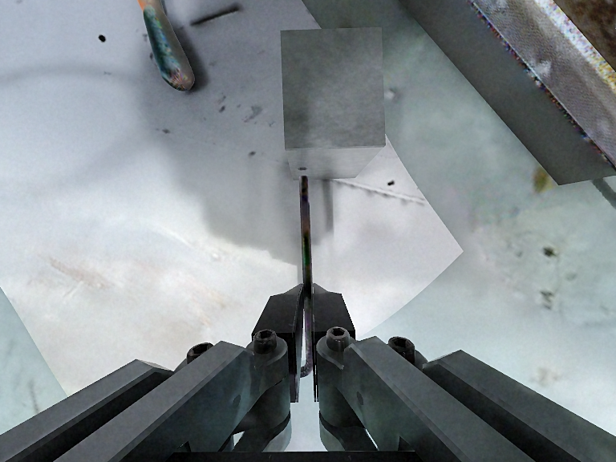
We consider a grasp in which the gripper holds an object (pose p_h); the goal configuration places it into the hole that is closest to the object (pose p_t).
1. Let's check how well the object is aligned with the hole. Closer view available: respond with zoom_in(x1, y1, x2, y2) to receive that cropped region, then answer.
zoom_in(240, 130, 340, 230)
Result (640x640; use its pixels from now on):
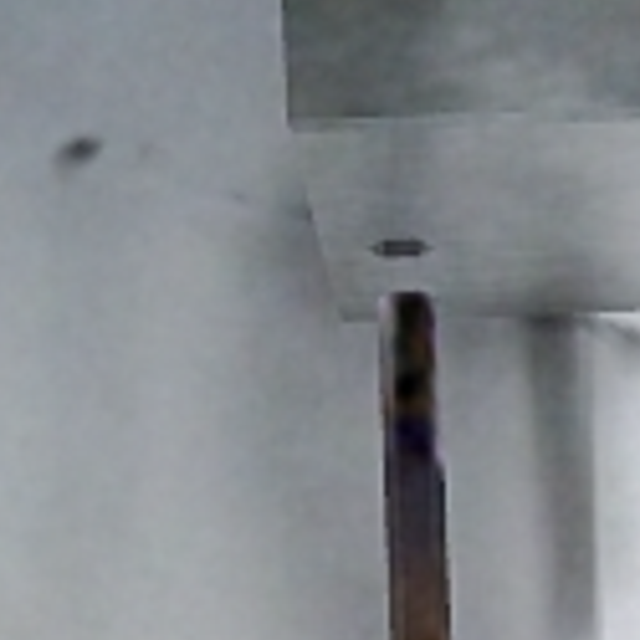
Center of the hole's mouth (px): (400, 248)
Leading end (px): (407, 299)
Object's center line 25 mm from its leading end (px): (417, 574)
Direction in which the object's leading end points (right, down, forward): [-0.04, -1.00, 0.07]
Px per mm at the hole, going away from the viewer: 3.4
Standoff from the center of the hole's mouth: 4 mm
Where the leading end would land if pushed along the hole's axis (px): (405, 253)
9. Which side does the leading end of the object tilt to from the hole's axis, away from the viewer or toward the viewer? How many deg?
Away, 4 degrees
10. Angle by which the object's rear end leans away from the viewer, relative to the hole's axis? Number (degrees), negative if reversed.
-4
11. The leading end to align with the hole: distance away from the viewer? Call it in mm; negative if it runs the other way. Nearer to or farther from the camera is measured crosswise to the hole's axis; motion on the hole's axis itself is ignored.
-2
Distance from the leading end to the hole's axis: 2 mm
